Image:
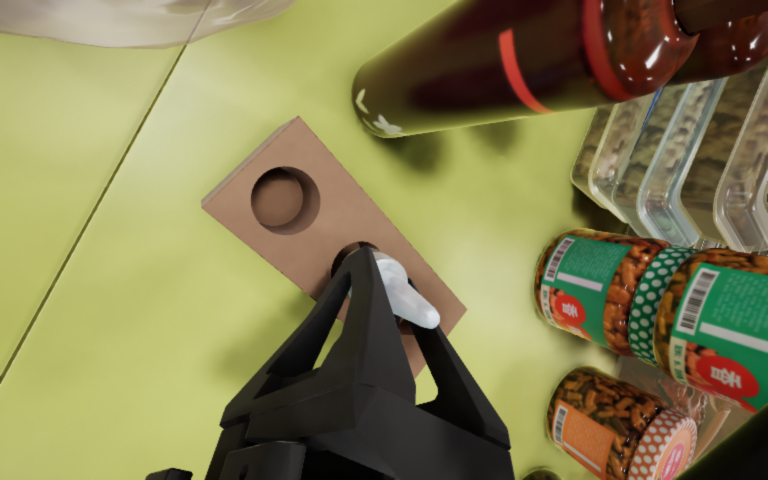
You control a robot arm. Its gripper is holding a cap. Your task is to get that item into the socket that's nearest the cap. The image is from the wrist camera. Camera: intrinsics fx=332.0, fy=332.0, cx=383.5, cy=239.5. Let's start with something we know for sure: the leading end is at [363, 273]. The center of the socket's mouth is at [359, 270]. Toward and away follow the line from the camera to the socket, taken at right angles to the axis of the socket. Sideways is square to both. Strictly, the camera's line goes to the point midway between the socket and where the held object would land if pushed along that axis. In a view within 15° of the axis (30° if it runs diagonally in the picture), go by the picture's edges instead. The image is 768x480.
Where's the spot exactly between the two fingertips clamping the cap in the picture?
[379, 268]
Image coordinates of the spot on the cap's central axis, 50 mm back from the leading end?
[419, 312]
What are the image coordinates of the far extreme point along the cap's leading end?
[383, 285]
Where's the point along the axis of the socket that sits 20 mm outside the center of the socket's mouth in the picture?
[376, 280]
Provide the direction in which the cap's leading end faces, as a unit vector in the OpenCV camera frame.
[-0.47, -0.20, 0.86]
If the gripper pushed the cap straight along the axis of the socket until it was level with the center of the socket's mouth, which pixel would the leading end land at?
[354, 268]
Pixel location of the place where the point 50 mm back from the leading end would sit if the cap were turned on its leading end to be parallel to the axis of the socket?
[420, 308]
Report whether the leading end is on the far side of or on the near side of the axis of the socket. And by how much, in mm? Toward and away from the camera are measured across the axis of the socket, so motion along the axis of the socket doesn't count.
Near side, 3.2 mm
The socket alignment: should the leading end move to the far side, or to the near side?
Far side
